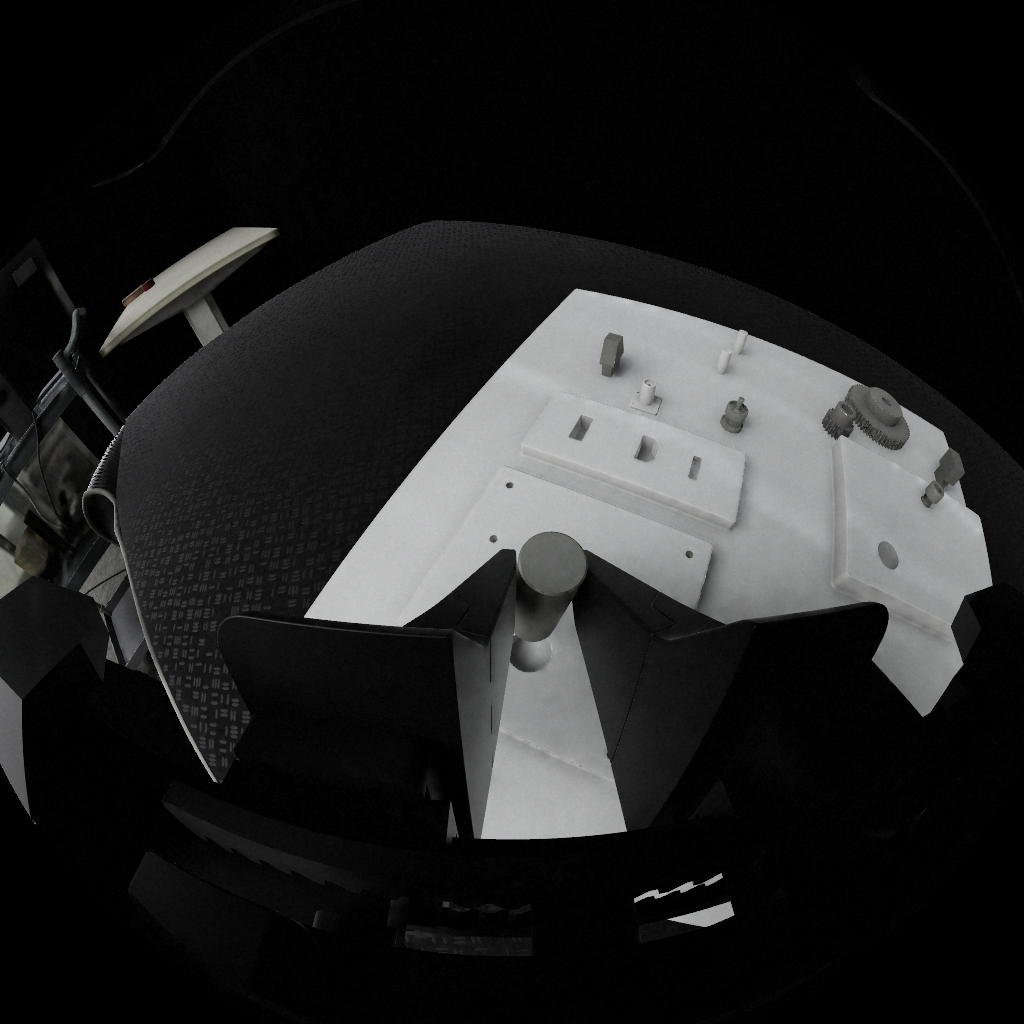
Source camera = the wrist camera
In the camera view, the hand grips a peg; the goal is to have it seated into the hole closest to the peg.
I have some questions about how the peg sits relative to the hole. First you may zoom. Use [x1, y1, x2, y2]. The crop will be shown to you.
[450, 530, 620, 700]
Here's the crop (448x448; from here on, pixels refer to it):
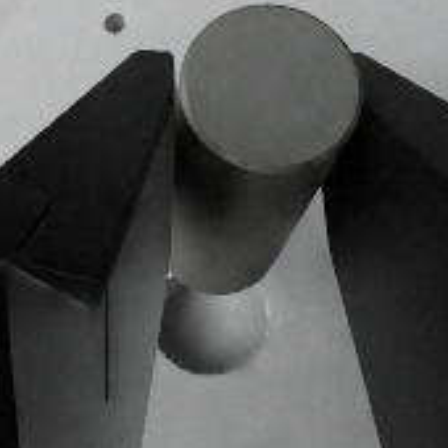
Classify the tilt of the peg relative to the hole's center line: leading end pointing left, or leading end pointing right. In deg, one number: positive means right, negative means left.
-8
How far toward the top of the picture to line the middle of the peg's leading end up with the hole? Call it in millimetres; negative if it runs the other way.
-6.0
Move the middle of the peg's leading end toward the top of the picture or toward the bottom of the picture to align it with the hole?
down
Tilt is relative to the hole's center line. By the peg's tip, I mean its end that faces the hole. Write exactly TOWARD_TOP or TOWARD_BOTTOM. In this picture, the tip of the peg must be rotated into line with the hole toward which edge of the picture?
TOWARD_BOTTOM
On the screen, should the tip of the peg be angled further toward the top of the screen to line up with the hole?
No
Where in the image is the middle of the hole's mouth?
(210, 317)
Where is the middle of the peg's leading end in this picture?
(217, 236)
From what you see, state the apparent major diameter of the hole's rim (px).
117 px
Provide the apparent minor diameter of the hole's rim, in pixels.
111 px
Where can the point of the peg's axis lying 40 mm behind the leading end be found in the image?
(258, 124)
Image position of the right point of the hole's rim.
(269, 315)
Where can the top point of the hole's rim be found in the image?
(209, 262)
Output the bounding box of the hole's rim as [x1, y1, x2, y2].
[151, 262, 269, 374]
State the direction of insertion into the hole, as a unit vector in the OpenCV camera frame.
[0.09, 0.55, 0.83]
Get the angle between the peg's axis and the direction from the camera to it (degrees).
16 deg
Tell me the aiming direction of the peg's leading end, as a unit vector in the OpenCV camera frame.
[-0.05, 0.51, 0.86]
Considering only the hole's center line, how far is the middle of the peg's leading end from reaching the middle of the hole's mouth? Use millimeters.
Can't tell exactly from nearly end-on: probably 11 to 27 mm. A look from the side would settle it.
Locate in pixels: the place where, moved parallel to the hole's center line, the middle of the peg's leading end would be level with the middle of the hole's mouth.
(223, 278)
